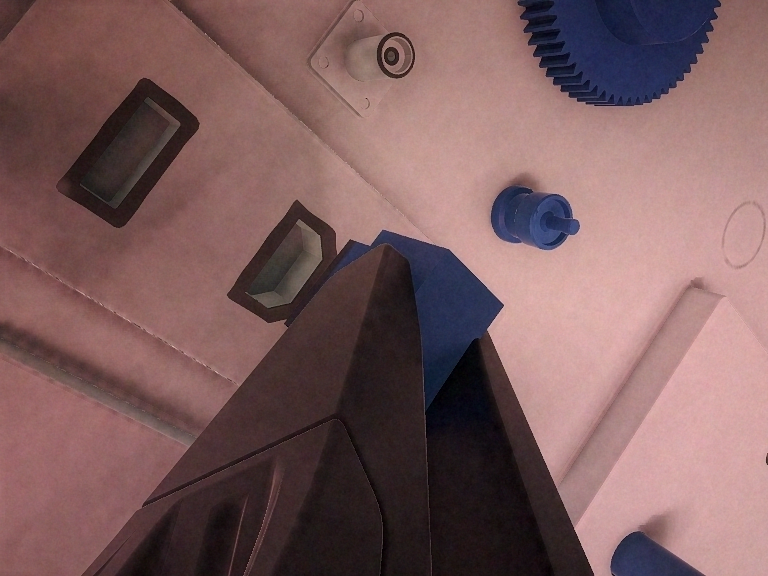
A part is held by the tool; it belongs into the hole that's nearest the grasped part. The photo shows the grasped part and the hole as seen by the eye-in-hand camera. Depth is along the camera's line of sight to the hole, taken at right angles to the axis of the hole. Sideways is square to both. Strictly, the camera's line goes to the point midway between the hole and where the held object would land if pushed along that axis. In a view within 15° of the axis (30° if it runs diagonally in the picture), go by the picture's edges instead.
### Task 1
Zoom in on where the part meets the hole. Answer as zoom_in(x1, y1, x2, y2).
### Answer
zoom_in(120, 80, 500, 460)
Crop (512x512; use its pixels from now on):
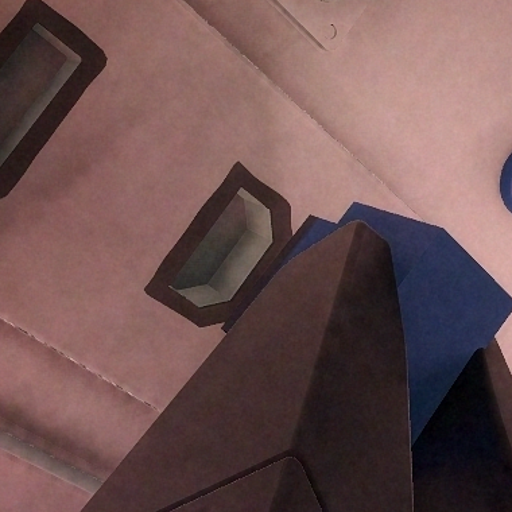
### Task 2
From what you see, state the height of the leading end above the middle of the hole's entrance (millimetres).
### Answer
33 mm
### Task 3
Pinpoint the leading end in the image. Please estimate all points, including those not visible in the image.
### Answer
[289, 290]
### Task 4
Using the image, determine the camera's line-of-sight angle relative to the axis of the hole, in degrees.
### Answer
24.2°
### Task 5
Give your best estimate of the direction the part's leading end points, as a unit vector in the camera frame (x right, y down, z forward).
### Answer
[-0.49, -0.21, 0.85]
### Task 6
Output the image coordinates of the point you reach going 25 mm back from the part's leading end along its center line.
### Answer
[404, 351]
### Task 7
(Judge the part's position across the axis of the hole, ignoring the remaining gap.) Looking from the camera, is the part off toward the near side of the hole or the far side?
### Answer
Near side
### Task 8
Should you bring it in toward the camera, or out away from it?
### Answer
Out away from it
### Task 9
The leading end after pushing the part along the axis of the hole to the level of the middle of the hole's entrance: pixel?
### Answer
[196, 236]
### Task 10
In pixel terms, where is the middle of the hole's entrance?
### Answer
[229, 254]
